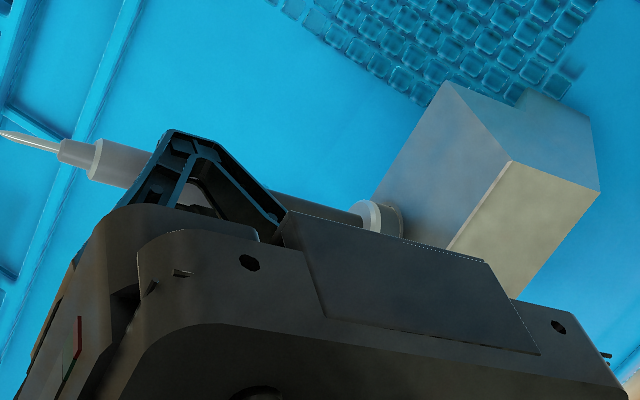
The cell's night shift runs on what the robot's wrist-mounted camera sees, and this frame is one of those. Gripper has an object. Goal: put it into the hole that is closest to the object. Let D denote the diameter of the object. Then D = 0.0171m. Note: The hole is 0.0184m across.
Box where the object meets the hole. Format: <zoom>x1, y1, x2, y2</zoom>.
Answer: <zoom>330, 170, 460, 300</zoom>
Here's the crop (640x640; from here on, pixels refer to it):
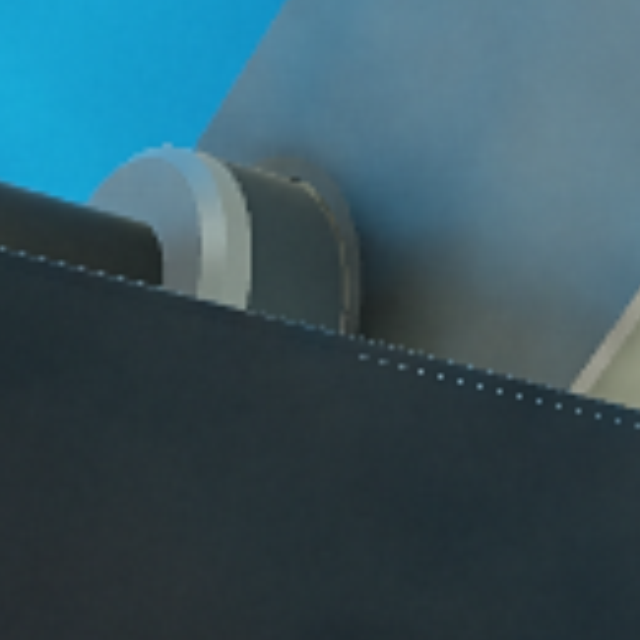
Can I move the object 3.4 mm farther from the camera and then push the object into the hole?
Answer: Yes. It's already straight, so go ahead.
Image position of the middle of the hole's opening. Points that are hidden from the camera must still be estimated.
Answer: [246, 338]
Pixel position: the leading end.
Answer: [258, 335]
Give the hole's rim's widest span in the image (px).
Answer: 334 px
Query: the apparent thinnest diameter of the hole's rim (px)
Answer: 180 px
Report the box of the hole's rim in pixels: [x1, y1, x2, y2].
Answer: [152, 176, 347, 502]
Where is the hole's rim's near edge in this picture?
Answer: [337, 363]
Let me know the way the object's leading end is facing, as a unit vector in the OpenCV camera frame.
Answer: [0.86, 0.25, 0.45]
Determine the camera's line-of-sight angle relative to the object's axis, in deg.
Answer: 57.9 deg
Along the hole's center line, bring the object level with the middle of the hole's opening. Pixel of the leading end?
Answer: [280, 341]
